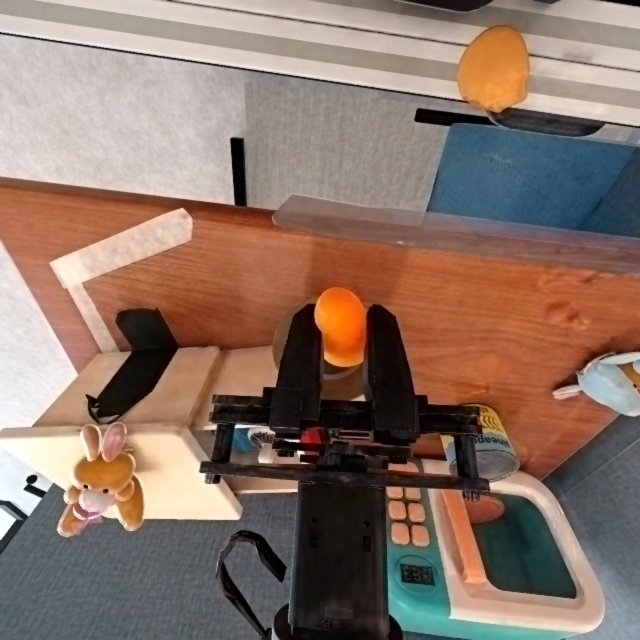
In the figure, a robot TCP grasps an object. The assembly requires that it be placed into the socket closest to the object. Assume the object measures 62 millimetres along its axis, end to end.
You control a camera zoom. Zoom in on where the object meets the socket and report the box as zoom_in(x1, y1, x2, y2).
zoom_in(220, 210, 460, 450)
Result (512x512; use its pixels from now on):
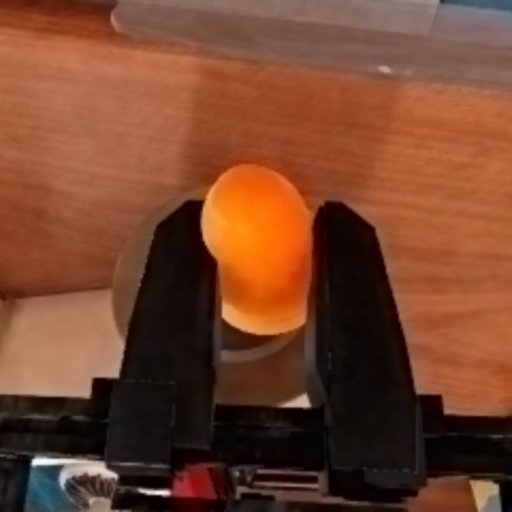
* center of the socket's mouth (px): (234, 288)
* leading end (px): (268, 275)
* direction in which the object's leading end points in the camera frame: [0.16, 0.32, 0.93]
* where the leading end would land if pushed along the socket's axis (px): (263, 303)
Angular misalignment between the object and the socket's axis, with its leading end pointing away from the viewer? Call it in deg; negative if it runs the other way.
8.7
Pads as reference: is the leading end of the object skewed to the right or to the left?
right
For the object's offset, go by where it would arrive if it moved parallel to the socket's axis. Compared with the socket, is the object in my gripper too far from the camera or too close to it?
It's too close to the camera.
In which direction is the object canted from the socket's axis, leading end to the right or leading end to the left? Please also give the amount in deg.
8.2° right
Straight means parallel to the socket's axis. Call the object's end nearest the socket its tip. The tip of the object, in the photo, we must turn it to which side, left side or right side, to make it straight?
left
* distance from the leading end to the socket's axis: 9.2 mm
